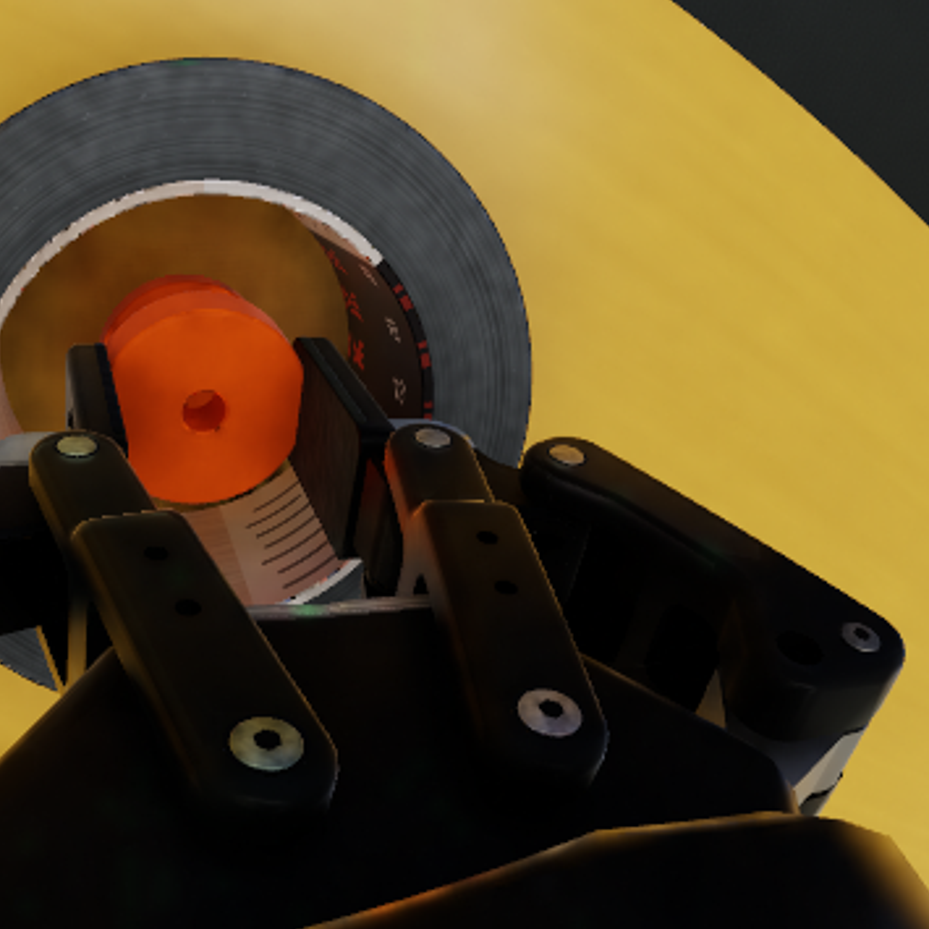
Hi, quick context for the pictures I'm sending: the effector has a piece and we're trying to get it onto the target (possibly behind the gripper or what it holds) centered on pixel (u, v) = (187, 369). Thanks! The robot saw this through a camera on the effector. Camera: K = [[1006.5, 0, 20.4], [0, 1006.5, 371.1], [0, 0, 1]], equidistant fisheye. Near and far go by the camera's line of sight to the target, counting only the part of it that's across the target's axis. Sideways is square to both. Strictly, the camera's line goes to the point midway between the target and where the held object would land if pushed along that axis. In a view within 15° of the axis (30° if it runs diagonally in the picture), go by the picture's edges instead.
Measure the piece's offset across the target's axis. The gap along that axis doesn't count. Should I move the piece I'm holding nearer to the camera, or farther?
I should move it farther.
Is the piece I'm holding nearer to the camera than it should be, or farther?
It's nearer than it should be.
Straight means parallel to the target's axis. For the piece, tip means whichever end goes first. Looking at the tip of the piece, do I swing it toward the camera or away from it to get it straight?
Away
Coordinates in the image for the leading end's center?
(194, 387)
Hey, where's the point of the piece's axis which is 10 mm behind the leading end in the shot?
(204, 412)
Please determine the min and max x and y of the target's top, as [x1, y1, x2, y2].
[98, 282, 274, 453]
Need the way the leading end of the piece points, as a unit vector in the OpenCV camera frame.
[-0.01, -0.41, 0.91]
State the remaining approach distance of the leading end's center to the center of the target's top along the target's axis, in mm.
28 mm
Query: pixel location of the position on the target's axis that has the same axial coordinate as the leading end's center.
(206, 412)
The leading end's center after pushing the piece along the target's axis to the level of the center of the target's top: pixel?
(177, 347)
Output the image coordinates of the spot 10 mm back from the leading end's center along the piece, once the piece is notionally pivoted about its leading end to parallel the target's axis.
(201, 404)
